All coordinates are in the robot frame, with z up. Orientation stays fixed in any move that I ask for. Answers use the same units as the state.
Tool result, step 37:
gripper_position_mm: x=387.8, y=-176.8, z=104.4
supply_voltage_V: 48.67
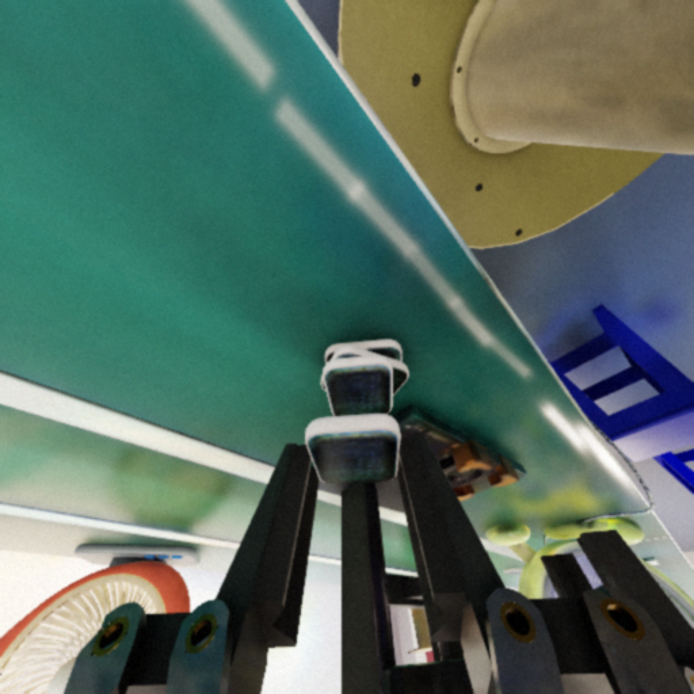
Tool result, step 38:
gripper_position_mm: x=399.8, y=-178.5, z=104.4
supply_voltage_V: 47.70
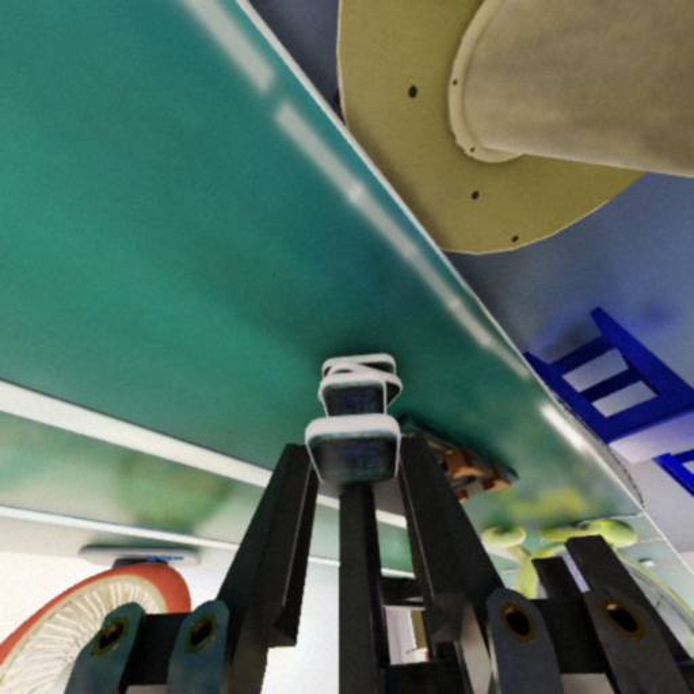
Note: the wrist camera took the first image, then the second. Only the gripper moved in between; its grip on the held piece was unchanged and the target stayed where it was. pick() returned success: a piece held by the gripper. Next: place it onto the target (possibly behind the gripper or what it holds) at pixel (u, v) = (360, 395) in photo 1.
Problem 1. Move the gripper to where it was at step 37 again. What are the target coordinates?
x=387.8, y=-176.8, z=104.4
